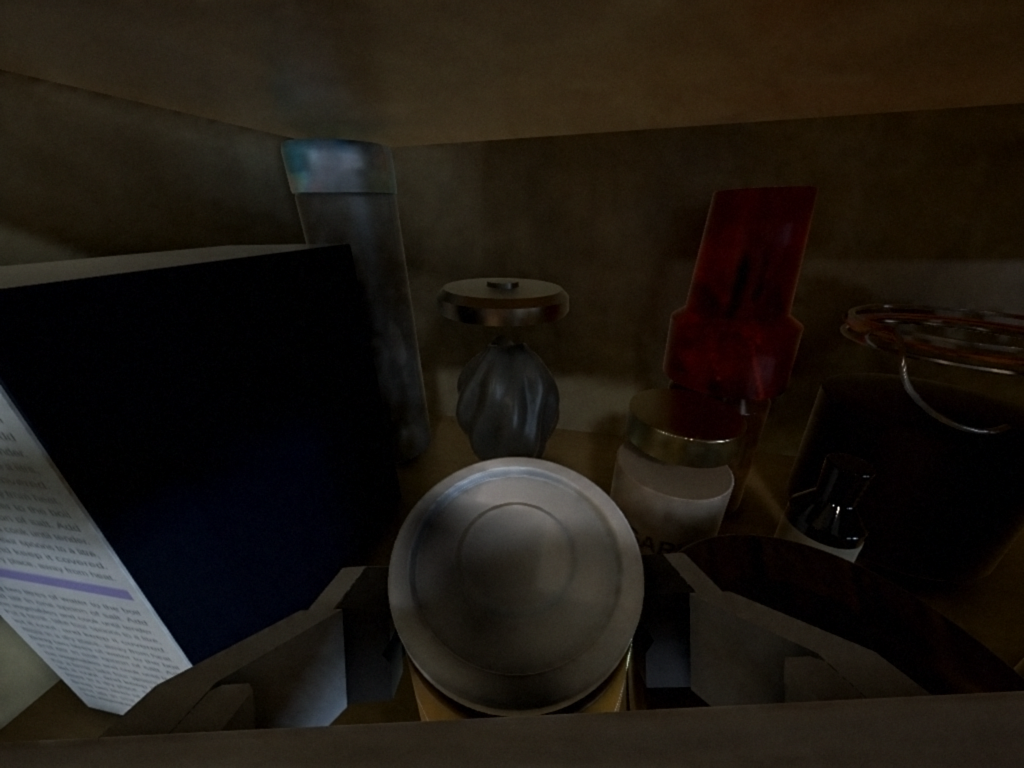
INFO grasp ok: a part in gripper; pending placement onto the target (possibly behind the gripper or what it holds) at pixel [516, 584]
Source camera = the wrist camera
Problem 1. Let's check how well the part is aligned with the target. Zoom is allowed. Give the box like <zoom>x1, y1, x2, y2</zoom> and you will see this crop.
<zoom>220, 258, 730, 768</zoom>
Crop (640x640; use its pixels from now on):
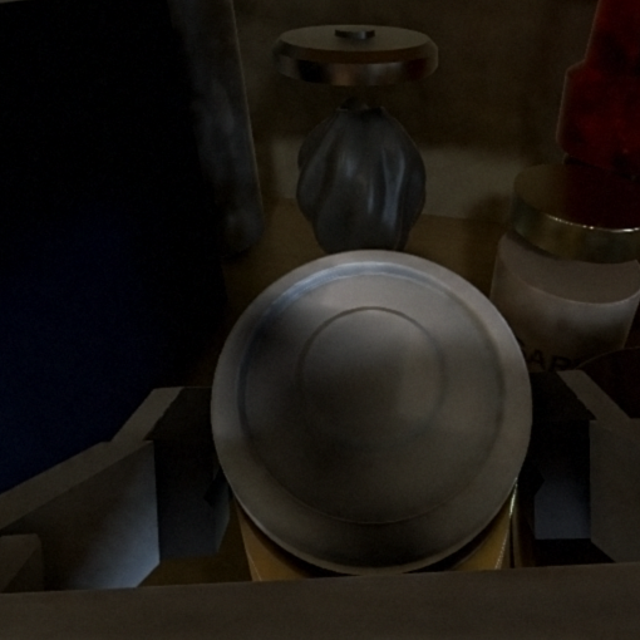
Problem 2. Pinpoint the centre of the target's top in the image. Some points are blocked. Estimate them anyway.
(372, 410)
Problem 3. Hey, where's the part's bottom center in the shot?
(371, 378)
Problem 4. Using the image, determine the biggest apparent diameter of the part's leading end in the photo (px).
314 px
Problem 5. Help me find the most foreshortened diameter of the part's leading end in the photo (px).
309 px
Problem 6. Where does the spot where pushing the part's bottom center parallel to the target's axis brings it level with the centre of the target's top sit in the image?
(371, 409)
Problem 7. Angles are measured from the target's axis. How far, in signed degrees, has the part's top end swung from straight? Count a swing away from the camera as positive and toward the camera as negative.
-11°
